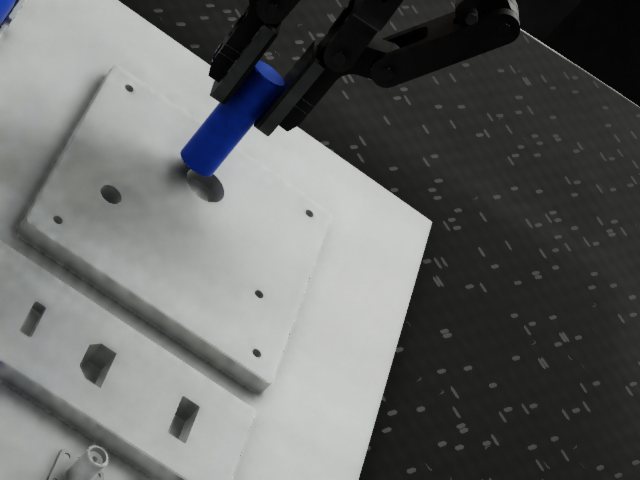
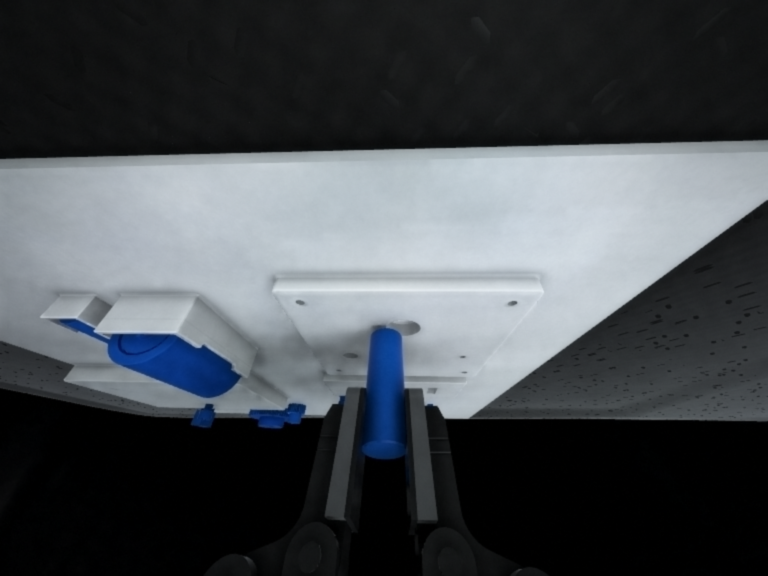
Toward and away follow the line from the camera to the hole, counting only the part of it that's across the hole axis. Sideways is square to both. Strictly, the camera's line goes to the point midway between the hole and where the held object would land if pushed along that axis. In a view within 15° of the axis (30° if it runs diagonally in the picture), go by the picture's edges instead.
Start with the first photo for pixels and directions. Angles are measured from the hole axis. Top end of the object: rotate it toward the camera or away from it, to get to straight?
Toward
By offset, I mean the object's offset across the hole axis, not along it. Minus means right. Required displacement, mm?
-8 mm
